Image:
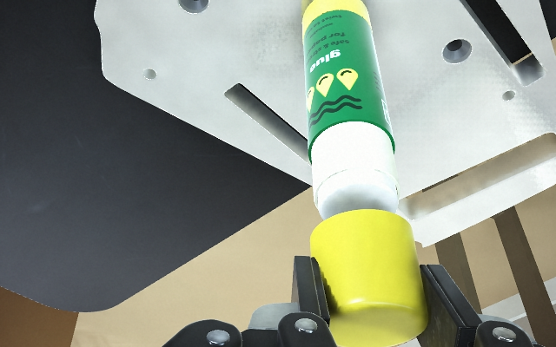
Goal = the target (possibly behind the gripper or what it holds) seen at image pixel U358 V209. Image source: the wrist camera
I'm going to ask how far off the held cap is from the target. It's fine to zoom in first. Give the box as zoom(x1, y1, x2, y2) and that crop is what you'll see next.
zoom(260, 87, 520, 347)
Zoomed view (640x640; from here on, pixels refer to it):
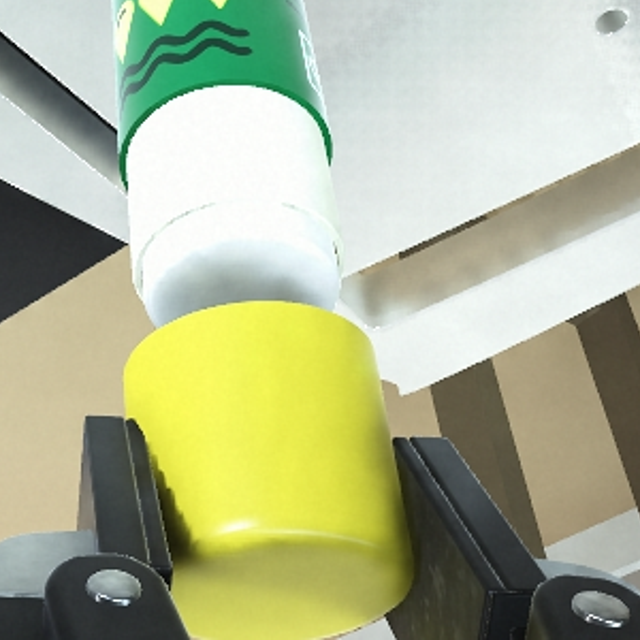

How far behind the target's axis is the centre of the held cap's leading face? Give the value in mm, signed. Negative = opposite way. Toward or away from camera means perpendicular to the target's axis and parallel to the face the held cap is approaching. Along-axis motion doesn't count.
+5.5

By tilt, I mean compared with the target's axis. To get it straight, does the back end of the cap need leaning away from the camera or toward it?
Toward the camera

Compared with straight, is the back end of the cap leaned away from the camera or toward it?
Away from the camera

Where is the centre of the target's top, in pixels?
x=242, y=301

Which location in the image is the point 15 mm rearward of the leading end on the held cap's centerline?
x=261, y=480

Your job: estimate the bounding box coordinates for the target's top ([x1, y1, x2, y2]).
[144, 234, 341, 361]

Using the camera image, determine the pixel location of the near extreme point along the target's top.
x=234, y=234

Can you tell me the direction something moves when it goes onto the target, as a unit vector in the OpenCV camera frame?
[0.01, -0.72, 0.70]

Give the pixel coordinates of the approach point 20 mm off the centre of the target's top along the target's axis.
x=258, y=433

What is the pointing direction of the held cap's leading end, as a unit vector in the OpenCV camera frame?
[-0.01, -0.78, 0.63]

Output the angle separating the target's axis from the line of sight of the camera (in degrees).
50

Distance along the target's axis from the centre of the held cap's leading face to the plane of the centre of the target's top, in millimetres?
6.9 mm

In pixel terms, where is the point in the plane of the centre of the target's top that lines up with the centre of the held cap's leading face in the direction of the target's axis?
x=243, y=328
